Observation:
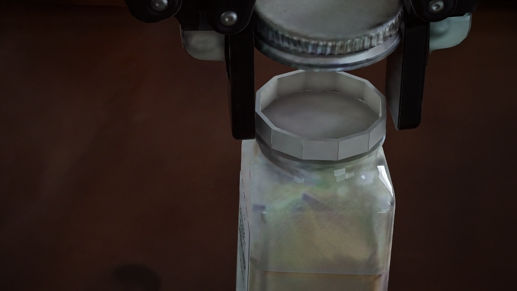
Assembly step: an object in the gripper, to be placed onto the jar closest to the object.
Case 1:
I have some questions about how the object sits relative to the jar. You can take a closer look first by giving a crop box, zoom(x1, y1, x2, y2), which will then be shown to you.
zoom(200, 0, 470, 270)
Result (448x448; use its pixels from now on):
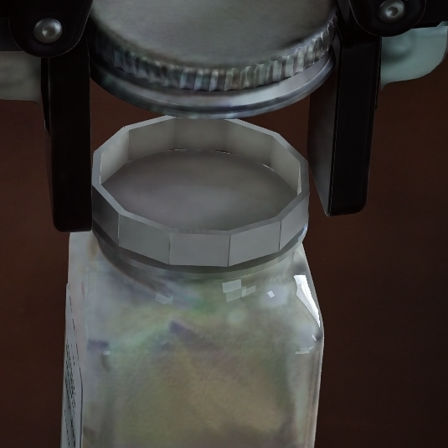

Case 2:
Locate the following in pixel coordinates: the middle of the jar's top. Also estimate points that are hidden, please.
(200, 172)

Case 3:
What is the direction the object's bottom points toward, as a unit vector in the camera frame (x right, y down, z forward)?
[-0.02, 0.77, 0.63]

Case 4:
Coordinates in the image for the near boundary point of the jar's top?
(197, 235)

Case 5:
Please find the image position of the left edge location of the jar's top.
(90, 166)

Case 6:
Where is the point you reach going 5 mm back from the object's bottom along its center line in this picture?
(207, 18)

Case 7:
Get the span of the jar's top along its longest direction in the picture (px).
219 px

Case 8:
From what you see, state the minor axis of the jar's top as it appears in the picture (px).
121 px

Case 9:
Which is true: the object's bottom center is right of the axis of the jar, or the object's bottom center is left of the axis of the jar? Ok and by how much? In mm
left, 0.3 mm

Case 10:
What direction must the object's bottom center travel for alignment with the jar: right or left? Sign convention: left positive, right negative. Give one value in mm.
-0.3

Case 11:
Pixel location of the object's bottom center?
(205, 43)

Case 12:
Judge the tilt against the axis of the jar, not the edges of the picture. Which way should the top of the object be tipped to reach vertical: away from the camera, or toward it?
away

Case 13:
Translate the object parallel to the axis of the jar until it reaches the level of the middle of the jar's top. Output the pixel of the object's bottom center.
(198, 172)

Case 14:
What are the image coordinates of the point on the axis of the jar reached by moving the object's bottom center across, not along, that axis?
(207, 42)

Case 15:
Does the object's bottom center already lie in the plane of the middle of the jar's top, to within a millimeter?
no

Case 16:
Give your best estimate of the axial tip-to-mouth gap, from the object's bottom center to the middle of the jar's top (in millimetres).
25.9 mm

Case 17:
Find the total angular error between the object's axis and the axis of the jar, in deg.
4°

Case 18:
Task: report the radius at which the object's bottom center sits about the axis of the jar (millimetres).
0.4 mm
